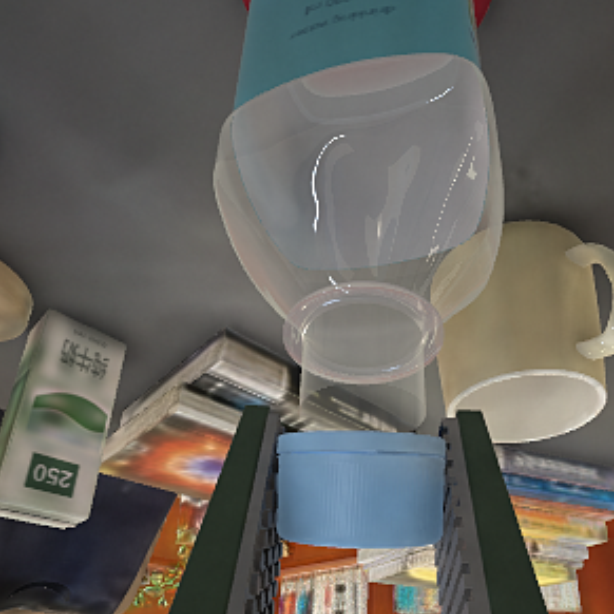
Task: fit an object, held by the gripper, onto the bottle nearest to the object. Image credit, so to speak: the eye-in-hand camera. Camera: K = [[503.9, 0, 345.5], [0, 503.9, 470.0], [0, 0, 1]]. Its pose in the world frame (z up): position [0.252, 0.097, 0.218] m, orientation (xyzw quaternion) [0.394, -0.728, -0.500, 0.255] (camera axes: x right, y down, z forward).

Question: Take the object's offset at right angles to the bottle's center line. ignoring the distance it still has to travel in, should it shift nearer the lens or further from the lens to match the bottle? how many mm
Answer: further from the lens, 2.1 mm
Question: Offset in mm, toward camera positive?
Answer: 2.1 mm
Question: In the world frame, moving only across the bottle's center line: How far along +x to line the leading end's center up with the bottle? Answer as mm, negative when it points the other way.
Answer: -1.8
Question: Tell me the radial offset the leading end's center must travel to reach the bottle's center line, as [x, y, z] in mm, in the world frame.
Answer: [-1.8, 1.1, 0.0]
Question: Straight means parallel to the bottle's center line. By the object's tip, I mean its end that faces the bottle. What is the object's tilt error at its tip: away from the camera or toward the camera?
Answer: The tip is off by 20° toward the camera.
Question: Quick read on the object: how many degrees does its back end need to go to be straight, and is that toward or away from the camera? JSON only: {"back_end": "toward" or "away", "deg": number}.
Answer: {"back_end": "toward", "deg": 20}
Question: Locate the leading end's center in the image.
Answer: [361, 439]
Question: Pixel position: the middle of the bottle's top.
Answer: [363, 343]
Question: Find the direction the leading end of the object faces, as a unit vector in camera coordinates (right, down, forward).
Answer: [0.02, -1.00, 0.02]
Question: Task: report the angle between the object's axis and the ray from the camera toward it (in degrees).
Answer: 85°
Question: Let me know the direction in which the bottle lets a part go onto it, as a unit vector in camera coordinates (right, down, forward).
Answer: [0.02, -0.93, 0.37]
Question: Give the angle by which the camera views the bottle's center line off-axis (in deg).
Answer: 54°
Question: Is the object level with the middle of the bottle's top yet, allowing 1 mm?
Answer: no
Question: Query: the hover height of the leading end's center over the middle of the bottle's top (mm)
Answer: 23.2 mm
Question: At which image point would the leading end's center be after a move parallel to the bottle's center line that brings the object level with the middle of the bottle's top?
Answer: [362, 337]
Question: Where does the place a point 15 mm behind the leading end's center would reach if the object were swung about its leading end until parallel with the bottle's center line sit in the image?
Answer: [360, 515]
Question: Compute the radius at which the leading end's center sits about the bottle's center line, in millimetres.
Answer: 2.1 mm
